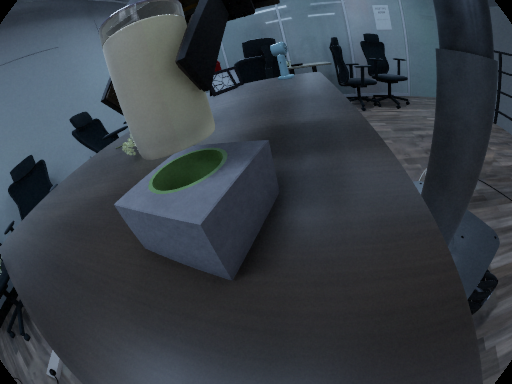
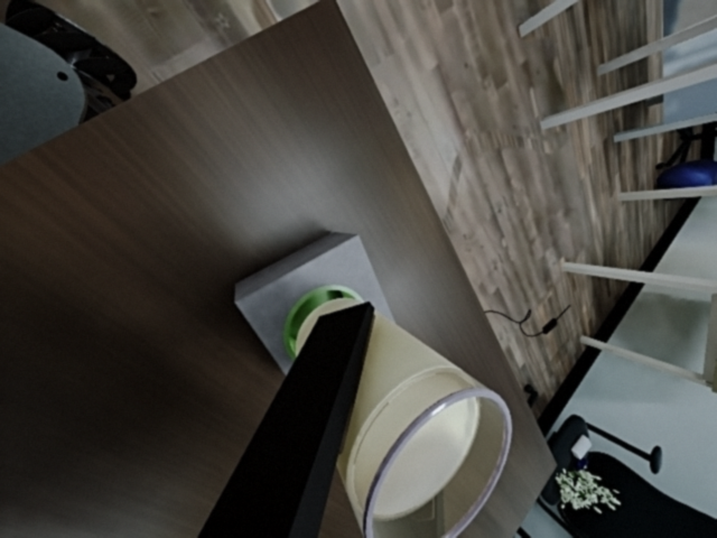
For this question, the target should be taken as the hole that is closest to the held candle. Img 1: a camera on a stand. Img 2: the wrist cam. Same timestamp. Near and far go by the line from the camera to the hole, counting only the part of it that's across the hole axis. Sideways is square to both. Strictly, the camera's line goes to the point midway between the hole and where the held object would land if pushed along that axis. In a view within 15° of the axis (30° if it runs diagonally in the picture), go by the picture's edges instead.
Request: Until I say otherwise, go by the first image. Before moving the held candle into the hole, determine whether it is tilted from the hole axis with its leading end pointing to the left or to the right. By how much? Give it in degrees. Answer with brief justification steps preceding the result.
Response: Leading end at (178, 141)
50 mm back along its center line: (153, 66)
If it were straight, that would be at (151, 67)
The difference has a component of 1.6 px to the right
At about 1.73 px/mm, that's 1.6 / 1.73 = 0.9 mm
Its rear end leans asin(0.9 / 50) = 1° that way, so its leading end points to the left
Answer: left, 1°
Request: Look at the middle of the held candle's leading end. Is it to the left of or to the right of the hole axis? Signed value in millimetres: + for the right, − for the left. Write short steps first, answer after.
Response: Leading end at (178, 141), hole at (186, 167)
Gap along the axis ≈ 19.0 mm
Pushed straight in, it lands at (189, 167)
Its miss has a component of 2.6 px to the right
Scale that way ≈ 1.49 px/mm
Offset = 2.6 / 1.49 = 1.7 mm
Answer: 1.7
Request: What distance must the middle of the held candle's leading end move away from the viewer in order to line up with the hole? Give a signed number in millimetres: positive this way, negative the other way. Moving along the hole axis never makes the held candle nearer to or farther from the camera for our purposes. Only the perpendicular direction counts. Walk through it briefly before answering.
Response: The first image: leading end at (178, 141), hole at (186, 167)
The second image: leading end at (338, 338), hole at (329, 328)
Let g be the gap along the axis, d the offset away from the first image's camera, and s the offset to the right in the first image
s ≈ 1.7 mm
In the first image it looks 17.1 mm out along the axis: 0.93 g + 0.36 d = 17.1
In the second image it looks 0.2 mm across the axis (right is positive): -0.78 d - 0.63 s = 0.2
Solving: g = 19.0 mm, d = -1.6 mm
Answer: 1.6
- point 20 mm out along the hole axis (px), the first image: (175, 140)
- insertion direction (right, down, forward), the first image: [0.23, 0.80, 0.56]
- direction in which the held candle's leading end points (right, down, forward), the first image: [0.22, 0.81, 0.54]
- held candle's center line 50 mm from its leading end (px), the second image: (384, 395)
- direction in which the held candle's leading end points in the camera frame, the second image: [-0.43, -0.19, 0.89]
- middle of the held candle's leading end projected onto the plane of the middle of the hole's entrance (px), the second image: (327, 325)
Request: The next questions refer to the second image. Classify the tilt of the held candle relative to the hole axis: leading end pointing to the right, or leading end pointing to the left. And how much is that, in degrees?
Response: right, 1°
